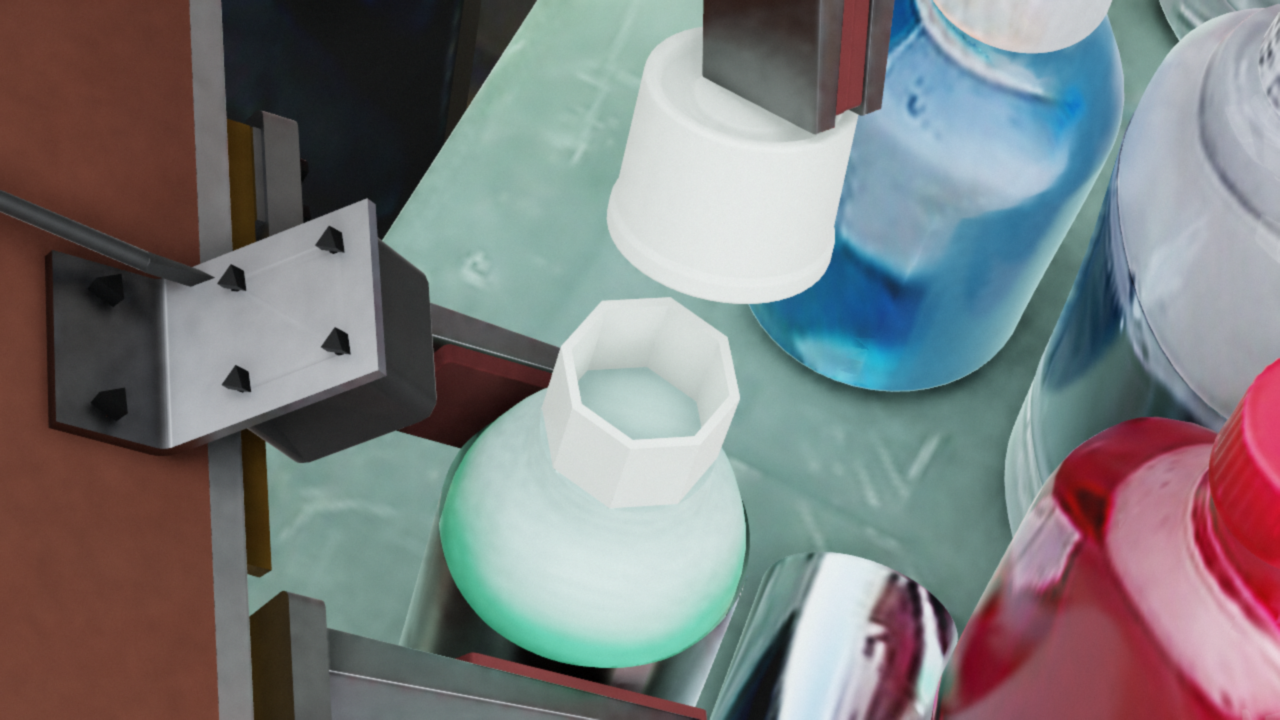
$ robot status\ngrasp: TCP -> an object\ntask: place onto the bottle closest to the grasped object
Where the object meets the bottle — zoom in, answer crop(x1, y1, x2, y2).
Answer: crop(430, 0, 930, 500)
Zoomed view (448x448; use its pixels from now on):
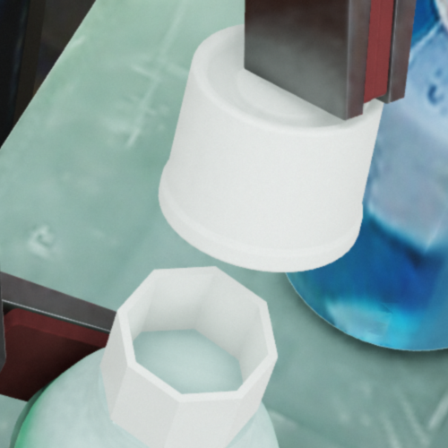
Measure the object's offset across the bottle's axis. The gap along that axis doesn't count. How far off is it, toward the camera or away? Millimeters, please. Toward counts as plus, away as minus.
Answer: -9 mm
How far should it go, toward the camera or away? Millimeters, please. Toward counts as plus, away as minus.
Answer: +9 mm
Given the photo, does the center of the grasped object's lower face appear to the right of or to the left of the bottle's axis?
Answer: right
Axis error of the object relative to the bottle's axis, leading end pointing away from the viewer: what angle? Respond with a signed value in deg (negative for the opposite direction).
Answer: -21
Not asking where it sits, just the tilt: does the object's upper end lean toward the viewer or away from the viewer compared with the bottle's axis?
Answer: away
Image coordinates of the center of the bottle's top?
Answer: [197, 333]
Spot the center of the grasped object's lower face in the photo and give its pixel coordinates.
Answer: [257, 215]
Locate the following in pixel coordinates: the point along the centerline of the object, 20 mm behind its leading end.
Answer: [281, 108]
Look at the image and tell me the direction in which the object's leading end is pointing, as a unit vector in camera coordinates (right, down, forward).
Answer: [-0.17, 0.79, 0.60]
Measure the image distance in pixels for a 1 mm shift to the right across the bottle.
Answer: 6.4
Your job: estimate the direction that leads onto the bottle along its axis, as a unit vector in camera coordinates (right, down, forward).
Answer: [-0.17, 0.51, 0.84]
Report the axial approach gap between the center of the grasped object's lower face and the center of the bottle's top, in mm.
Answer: 22 mm
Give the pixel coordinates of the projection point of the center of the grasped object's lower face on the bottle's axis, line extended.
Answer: [223, 257]
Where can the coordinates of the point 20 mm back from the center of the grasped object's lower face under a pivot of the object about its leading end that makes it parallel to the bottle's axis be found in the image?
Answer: [283, 144]
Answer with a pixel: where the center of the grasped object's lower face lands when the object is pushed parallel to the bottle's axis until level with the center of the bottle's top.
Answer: [230, 292]
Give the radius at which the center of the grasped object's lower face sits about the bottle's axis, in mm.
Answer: 10 mm
